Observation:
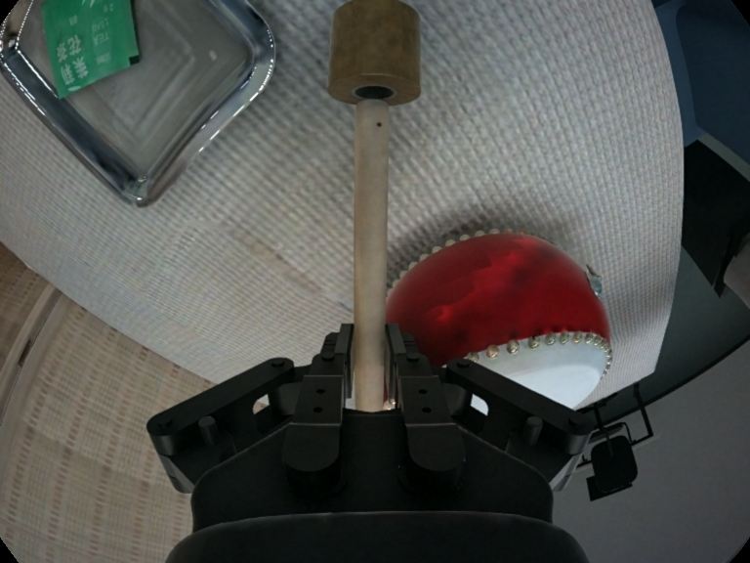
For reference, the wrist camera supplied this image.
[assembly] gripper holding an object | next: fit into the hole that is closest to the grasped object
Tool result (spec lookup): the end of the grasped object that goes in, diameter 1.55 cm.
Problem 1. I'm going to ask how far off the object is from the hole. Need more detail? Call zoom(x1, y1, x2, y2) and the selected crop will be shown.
zoom(290, 40, 450, 200)
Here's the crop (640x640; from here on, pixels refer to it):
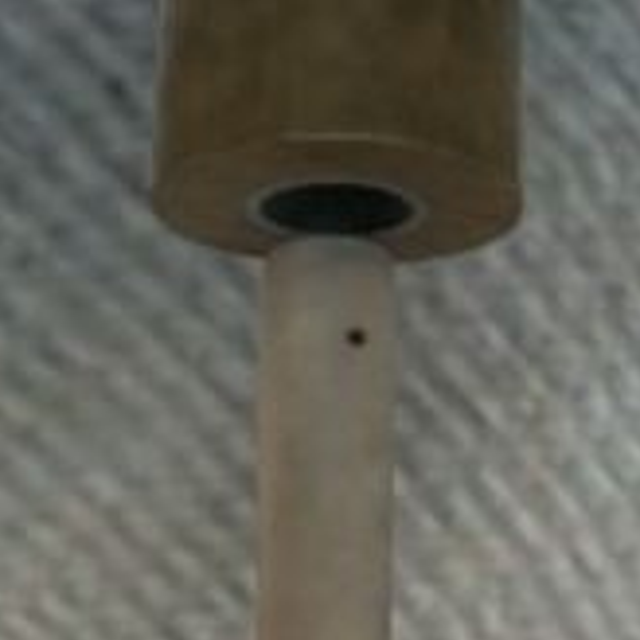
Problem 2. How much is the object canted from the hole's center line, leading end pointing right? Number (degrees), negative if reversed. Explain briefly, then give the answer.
Leading end at (329, 250)
30 mm back along its center line: (325, 493)
If it were straight, that would be at (322, 493)
The difference has a component of 2.7 px right
At about 8.73 px/mm, that's 2.7 / 8.73 = 0.3 mm
Its back end leans asin(0.3 / 30) = 1° that way, so its leading end points left
=> -1
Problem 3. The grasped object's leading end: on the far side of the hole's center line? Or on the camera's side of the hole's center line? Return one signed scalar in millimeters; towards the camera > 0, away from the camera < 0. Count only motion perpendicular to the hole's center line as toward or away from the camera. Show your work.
Leading end at (329, 250), hole at (336, 210)
Gap along the axis ≈ 2.2 mm
Pushed straight in, it lands at (329, 234)
Its miss has a component of 23.9 px away from the camera
Scale that way ≈ 2.9 px/mm
Offset = 23.9 / 2.9 = 8.2 mm
=> -8.2
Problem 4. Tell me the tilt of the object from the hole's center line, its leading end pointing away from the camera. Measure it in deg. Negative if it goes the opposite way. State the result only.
0
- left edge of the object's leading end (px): (265, 250)
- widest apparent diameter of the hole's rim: 154 px
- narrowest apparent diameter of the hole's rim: 52 px
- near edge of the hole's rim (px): (337, 182)
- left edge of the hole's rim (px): (258, 209)
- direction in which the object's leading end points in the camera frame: [0.01, -0.97, -0.23]
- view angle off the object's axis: 71 deg
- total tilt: 1 deg
